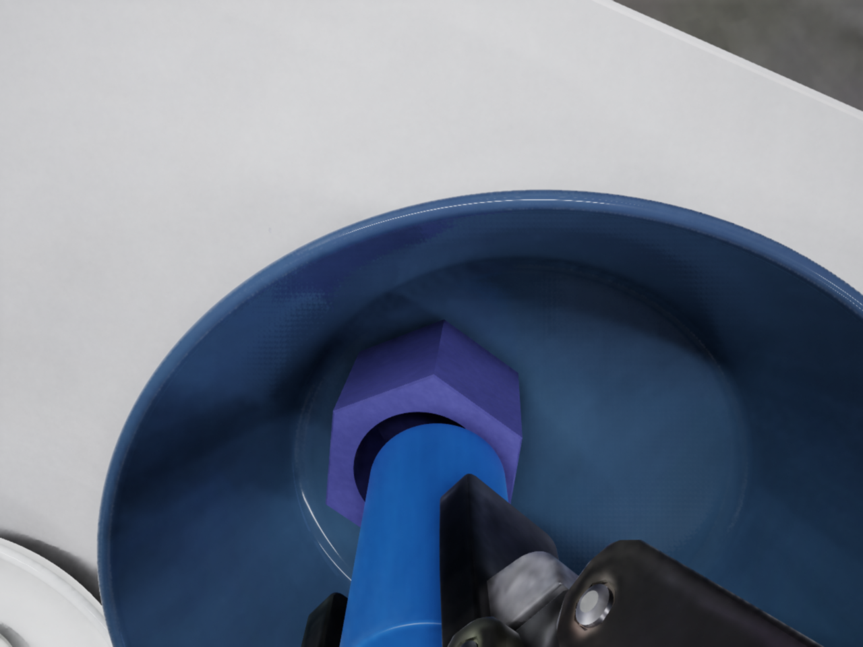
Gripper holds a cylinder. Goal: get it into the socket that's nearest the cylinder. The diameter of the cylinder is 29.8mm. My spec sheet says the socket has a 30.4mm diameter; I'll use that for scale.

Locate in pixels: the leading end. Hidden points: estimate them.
[437, 482]

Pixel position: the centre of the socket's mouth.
[420, 473]

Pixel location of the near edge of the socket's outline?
[430, 412]

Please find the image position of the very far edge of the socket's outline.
[412, 530]

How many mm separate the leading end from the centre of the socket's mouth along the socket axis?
2.7 mm

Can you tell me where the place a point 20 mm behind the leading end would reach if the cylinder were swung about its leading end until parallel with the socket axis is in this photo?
[430, 537]

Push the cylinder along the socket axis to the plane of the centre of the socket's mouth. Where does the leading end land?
[438, 475]

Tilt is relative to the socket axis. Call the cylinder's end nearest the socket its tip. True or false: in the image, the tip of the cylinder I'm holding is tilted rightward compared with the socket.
False

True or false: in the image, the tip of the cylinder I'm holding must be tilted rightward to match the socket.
True

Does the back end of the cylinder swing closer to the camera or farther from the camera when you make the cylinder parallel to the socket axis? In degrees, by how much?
0 degrees

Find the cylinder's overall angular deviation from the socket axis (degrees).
3
